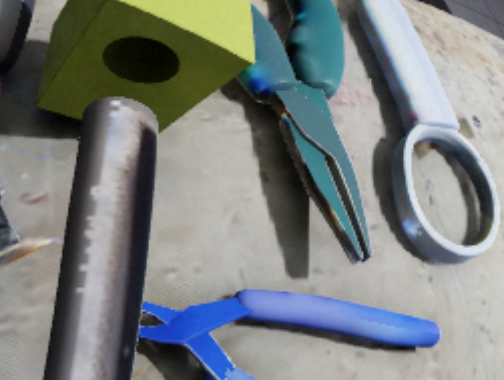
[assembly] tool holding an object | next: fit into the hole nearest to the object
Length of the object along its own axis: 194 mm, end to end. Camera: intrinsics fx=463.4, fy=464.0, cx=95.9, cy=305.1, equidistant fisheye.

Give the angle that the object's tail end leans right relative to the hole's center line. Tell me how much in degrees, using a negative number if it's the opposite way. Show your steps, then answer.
Leading end at [120, 118]
50 mm back along its center line: [97, 322]
If it were straight, that would be at [97, 324]
The difference has a component of 0.1 px right
At about 4.8 px/mm, that's 0.1 / 4.8 = 0.0 mm
Its tail end leans asin(0.0 / 50) = 0° that way
Answer: 0

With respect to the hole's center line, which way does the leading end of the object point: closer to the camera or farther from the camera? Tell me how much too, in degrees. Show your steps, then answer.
If it were straight, the object would be seen about 58° from end-on
It's seen about 55° from end-on
Its tail end leans 58 - 55 = 3° closer to the camera, so its leading end points farther from the camera
Answer: farther, 3°

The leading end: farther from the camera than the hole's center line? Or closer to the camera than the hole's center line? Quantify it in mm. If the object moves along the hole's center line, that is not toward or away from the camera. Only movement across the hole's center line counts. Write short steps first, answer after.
Leading end at [120, 118], hole at [141, 61]
Gap along the axis ≈ 18.9 mm
Pushed straight in, it lands at [127, 59]
Its miss has a component of 0.4 px closer to the camera
Scale that way ≈ 2.34 px/mm
Offset = 0.4 / 2.34 = 0.2 mm
Answer: closer, 0.2 mm
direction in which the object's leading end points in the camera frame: [0.11, -0.97, 0.21]
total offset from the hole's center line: 3.7 mm
